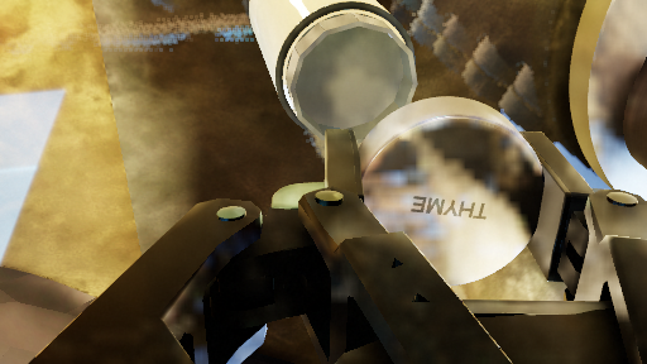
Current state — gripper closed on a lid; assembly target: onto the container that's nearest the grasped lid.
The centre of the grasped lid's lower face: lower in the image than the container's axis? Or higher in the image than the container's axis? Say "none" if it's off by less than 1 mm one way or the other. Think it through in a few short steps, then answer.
Leading end at (439, 182), container at (354, 86)
Gap along the axis ≈ 43.7 mm
Pushed straight on, it lands at (387, 111)
Its miss has a component of 28.2 px toward the bottom of the picture
Scale that way ≈ 3.2 px/mm
Offset = 28.2 / 3.2 = 8.8 mm
So: lower

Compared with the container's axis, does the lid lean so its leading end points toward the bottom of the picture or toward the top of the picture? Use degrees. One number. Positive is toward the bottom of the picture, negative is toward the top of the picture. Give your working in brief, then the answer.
Leading end at (439, 182)
10 mm back along its center line: (447, 201)
If it were straight, that would be at (454, 204)
The difference has a component of 2.7 px toward the top of the picture
At about 3.8 px/mm, that's 2.7 / 3.8 = 0.7 mm
Its back end leans asin(0.7 / 10) = 4° that way, so its leading end points toward the bottom of the picture
So: 4

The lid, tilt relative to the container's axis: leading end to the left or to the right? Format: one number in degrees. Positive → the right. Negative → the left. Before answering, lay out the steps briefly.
Leading end at (439, 182)
10 mm back along its center line: (447, 201)
If it were straight, that would be at (454, 204)
The difference has a component of 6.9 px to the left
At about 4.2 px/mm, that's 6.9 / 4.2 = 1.6 mm
Its back end leans asin(1.6 / 10) = 9° that way, so its leading end points to the right
So: 9
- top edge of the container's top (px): (356, 21)
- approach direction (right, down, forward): [-0.20, -0.48, 0.85]
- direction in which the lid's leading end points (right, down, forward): [-0.03, -0.43, 0.90]
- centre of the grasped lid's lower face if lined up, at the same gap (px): (400, 153)
